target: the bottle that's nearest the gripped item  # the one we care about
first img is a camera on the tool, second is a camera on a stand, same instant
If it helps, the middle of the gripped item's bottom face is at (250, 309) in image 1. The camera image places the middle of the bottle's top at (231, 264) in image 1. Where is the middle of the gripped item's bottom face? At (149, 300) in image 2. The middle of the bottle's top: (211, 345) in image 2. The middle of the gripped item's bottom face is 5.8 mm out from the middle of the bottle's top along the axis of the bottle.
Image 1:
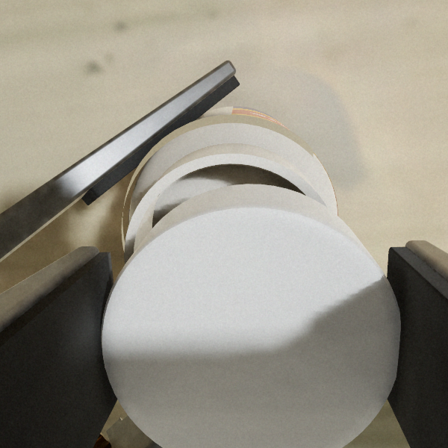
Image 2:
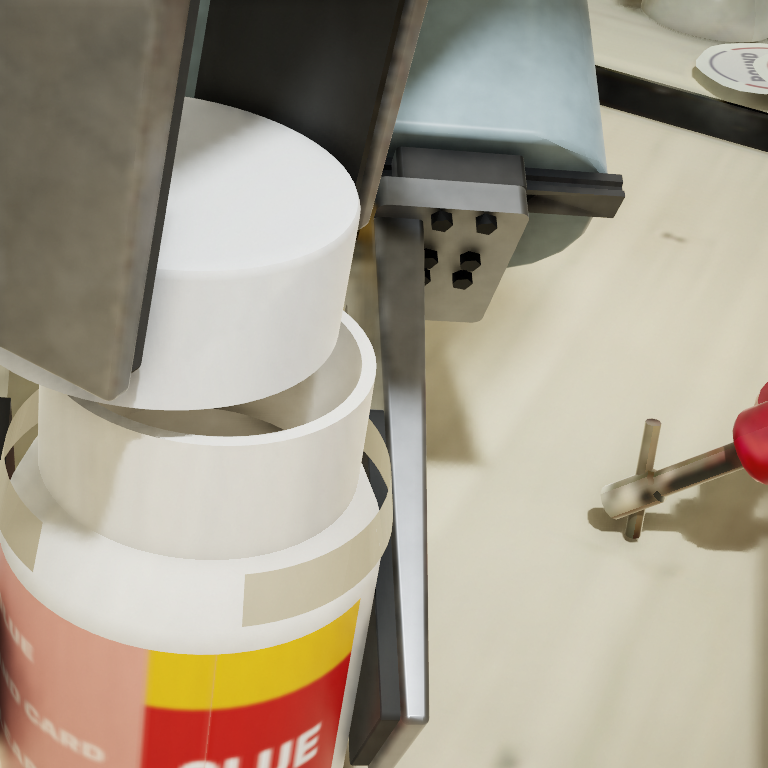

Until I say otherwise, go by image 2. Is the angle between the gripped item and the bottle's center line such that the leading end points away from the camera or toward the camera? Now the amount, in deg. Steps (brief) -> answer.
If it were straight, the gripped item would be seen about 60° from end-on
It's seen about 60° from end-on
Its back end leans 60 - 60 = 0°
Final answer: 0°
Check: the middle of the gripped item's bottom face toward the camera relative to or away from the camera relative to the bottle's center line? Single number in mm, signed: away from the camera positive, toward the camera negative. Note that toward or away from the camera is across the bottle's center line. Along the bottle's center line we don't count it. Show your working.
Image 2: leading end at (149, 300), bottle at (211, 345)
Image 1: leading end at (250, 309), bottle at (231, 264)
Let g be the gap along the axis, d the offset away from image 2's camera, and s the offset to the right in image 2
s ≈ -8.9 mm
In image 2 it looks 5.4 mm out along the axis: 0.85 g + 0.52 d + 0.01 s = 5.4
In image 1 it looks 4.4 mm across the axis (right is positive): -0.8 d - 0.59 s = 4.4
Solving: g = 5.8 mm, d = 1.1 mm
Final answer: 1.1
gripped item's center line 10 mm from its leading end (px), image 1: (250, 330)
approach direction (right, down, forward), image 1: [0.02, -0.37, 0.93]
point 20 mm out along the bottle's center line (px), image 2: (223, 217)
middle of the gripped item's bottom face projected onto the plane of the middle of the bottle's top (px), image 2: (147, 336)
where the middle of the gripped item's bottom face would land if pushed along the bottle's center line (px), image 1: (249, 298)
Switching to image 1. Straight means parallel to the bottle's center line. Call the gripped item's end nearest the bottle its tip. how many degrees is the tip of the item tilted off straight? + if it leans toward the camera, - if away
-2°
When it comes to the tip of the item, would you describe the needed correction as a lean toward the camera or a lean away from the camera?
Toward
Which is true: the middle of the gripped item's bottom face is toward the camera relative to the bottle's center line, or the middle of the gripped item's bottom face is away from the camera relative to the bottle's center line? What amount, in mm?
8.0 mm away
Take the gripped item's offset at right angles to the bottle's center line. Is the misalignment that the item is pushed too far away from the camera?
Yes
